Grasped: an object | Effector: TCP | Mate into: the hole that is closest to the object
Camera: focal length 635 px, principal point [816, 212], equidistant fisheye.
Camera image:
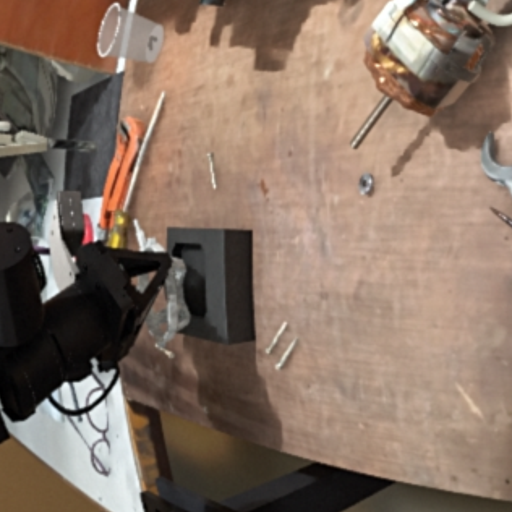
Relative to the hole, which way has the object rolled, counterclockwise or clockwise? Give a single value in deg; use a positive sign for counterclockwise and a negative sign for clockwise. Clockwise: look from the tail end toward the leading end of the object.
0
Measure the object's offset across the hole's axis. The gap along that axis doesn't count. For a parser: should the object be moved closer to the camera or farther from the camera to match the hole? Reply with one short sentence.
It should be moved closer to the camera.
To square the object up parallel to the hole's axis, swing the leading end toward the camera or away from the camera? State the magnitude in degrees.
away, 8°
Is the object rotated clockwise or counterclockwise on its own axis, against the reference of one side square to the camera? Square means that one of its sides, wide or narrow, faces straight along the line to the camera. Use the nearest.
clockwise
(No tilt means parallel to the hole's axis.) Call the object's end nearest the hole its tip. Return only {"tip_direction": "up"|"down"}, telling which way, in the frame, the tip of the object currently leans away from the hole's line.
{"tip_direction": "up"}
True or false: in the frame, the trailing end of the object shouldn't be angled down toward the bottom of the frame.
True
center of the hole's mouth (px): [188, 280]
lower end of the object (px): [177, 290]
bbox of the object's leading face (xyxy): [164, 256, 191, 325]
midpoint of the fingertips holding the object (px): [167, 262]
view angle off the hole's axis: 58°
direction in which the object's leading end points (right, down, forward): [0.15, -0.03, 0.99]
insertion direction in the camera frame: [0.02, 0.04, 1.00]
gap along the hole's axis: 7.6 mm
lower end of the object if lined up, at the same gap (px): [182, 280]
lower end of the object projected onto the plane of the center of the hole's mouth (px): [183, 289]
